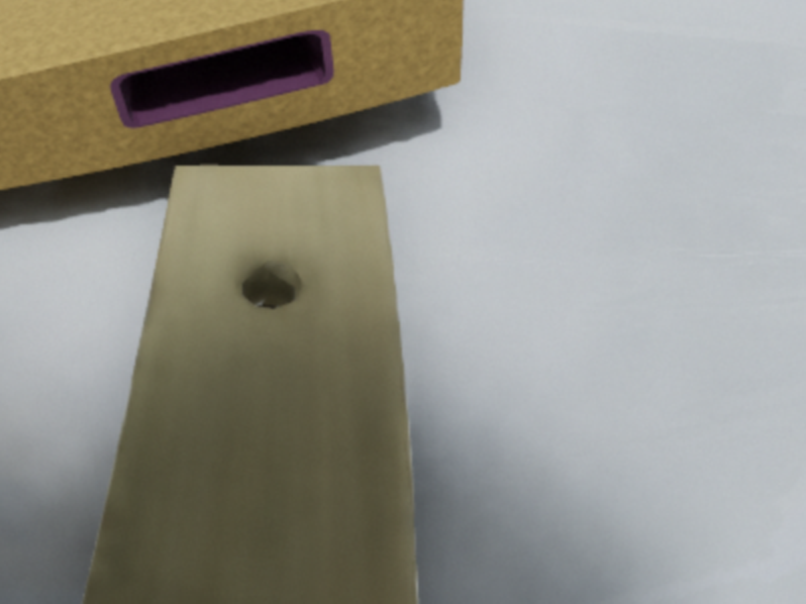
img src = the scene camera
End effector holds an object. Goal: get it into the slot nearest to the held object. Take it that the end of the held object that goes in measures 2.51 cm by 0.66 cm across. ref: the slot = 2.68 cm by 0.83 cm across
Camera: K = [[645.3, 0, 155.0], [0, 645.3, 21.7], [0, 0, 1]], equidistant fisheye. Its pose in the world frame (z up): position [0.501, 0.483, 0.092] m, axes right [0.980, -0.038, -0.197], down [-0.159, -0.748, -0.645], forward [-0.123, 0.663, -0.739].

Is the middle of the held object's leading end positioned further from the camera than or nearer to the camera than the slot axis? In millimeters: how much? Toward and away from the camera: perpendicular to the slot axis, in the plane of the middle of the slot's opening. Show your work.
Leading end at (278, 181), slot at (224, 80)
Gap along the axis ≈ 12.5 mm
Pushed straight in, it lands at (259, 118)
Its miss has a component of 46.3 px further from the camera
Scale that way ≈ 5.86 px/mm
Offset = 46.3 / 5.86 = 7.9 mm
=> Further, 7.9 mm
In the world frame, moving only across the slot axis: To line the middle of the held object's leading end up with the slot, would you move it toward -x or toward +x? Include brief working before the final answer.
Move to the right ≈ -3.0 mm, along [0.99, 0.12, 0.07]
Move further from the camera ≈ -7.9 mm, along [0.10, -0.30, -0.95]
x: -3.0 × 0.99 + -7.9 × 0.1 = -3.8 mm
=> -x
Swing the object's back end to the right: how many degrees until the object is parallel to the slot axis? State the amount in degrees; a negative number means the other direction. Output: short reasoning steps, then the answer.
Leading end at (278, 181)
30 mm back along its center line: (274, 383)
If it were straight, that would be at (341, 399)
The difference has a component of 59.6 px to the left
At about 11.34 px/mm, that's 59.6 / 11.34 = 5.3 mm
Its back end leans asin(5.3 / 30) = 10° that way, so its leading end points to the right
=> 10
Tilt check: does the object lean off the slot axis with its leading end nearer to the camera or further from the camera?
Further
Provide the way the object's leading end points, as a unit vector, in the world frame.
[0.10, 0.88, -0.45]
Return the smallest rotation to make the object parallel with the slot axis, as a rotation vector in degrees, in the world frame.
[9, 4, 10]
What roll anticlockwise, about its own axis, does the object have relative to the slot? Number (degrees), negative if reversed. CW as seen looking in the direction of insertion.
-9
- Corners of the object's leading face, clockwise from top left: (175, 157), (382, 160), (375, 202), (178, 198)
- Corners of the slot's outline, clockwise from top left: (116, 77), (320, 29), (325, 81), (132, 126)
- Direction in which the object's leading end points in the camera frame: [0.16, -0.39, 0.91]
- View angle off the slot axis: 36°
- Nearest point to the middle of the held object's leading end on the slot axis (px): (241, 142)
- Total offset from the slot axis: 8.4 mm
